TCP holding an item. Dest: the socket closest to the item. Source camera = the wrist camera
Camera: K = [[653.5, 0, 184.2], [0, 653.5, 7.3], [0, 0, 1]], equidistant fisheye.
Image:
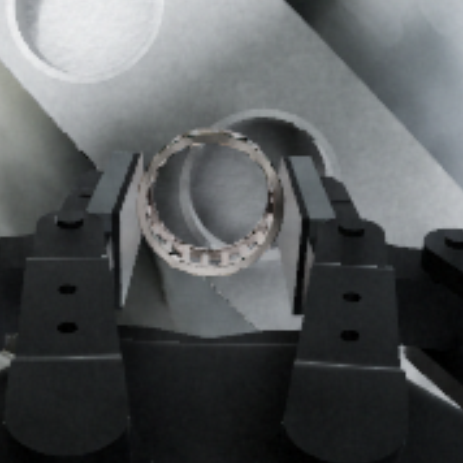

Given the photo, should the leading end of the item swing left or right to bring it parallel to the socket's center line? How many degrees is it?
0°
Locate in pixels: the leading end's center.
[210, 193]
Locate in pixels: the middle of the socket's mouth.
[261, 190]
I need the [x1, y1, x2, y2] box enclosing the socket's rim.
[187, 117, 334, 260]
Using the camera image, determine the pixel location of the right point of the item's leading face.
[276, 192]
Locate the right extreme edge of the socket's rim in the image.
[334, 188]
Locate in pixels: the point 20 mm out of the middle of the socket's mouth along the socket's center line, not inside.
[268, 204]
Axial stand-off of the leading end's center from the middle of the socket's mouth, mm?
Can't tell exactly from nearly end-on: roughly 0 to 8 mm. A side view would settle it.
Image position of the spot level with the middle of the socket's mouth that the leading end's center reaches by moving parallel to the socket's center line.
[210, 191]
